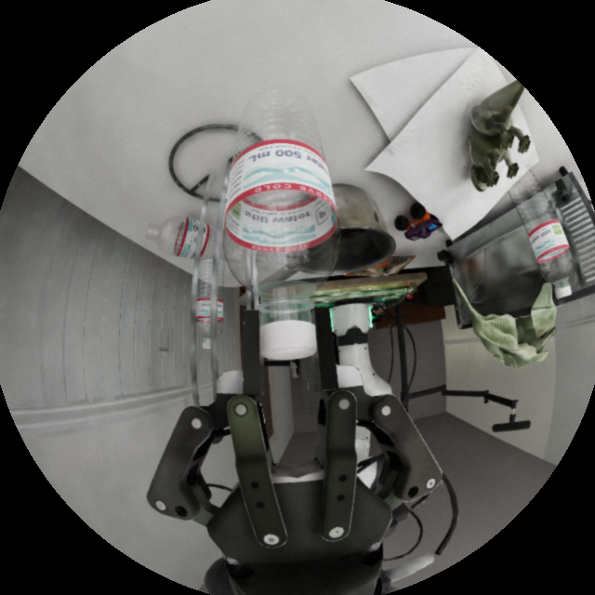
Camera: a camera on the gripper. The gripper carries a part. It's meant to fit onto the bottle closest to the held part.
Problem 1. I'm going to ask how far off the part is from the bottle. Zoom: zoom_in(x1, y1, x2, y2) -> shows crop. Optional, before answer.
zoom_in(250, 270, 370, 390)
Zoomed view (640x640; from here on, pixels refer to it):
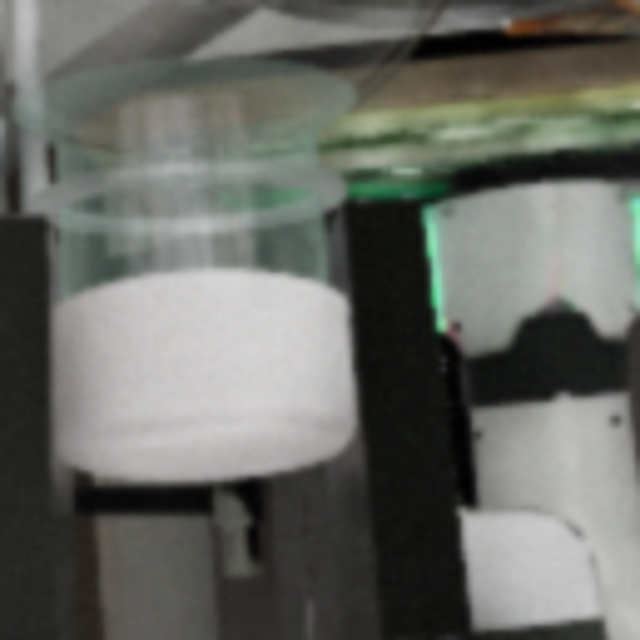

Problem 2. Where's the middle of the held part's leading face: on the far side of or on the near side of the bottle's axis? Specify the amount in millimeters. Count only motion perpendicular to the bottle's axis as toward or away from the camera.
Hard to tell from this view: probably between 7.0 mm to the near side and 4.0 mm to the far side. A closer look or another angle would help.

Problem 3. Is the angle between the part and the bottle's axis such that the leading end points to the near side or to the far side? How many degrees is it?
14.3° to the far side

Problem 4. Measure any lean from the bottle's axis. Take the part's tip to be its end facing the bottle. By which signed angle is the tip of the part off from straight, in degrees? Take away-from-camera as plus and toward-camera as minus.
+14.3°
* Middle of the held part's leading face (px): (199, 328)
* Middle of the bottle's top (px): (190, 211)
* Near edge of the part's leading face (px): (196, 270)
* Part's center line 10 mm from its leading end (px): (205, 438)
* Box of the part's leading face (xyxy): [43, 269, 355, 374]
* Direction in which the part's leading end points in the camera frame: [-0.07, -0.88, 0.47]
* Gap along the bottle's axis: 10.6 mm
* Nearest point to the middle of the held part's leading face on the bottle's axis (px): (197, 328)
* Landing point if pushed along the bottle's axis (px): (192, 211)
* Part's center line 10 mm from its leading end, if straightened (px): (206, 441)
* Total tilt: 14.3°
